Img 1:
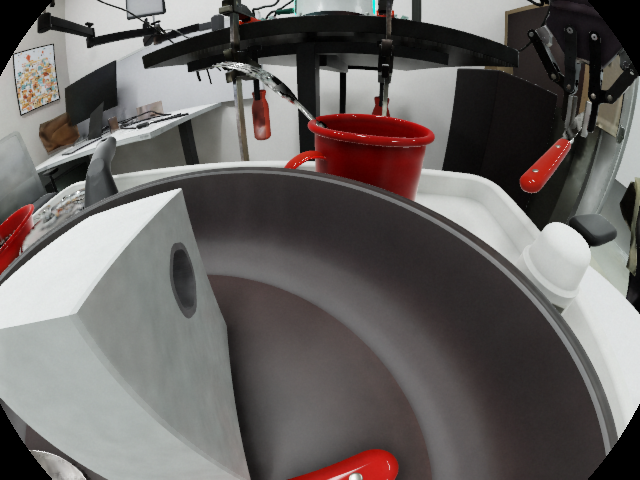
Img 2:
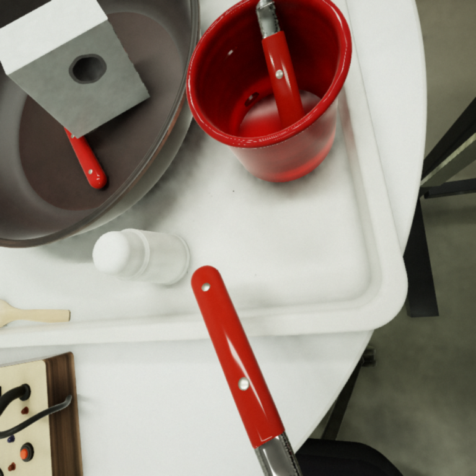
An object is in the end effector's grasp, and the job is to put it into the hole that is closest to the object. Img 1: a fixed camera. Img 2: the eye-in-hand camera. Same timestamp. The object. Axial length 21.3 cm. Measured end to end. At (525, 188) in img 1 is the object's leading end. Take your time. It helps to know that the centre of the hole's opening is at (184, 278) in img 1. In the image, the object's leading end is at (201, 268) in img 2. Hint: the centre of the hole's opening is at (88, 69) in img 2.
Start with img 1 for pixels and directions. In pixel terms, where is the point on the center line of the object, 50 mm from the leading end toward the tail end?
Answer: (551, 159)
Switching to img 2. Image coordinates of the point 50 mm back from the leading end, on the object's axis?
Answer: (233, 347)
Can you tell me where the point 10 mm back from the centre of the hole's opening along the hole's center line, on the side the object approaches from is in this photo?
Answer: (92, 77)
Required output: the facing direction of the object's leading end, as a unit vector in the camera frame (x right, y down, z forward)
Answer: [-0.38, -0.66, 0.64]
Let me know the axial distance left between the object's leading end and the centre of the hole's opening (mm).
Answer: 189.8 mm
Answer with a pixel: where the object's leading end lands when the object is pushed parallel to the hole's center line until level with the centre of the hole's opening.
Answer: (87, 66)
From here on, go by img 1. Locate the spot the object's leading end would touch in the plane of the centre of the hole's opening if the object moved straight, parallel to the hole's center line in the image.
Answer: (182, 270)
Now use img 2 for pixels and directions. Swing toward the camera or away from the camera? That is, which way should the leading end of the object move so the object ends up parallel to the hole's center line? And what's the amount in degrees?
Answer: Toward, 23 degrees
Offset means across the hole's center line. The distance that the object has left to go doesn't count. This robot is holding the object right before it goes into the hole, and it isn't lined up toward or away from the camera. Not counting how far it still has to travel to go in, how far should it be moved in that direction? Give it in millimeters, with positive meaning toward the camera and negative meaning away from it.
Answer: -2.5 mm
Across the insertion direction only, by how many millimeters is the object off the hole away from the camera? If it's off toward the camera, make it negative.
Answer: -2.5 mm
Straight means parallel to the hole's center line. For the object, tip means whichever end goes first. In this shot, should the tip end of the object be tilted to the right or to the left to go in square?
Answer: It should be tilted to the left.
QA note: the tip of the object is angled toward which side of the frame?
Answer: Right
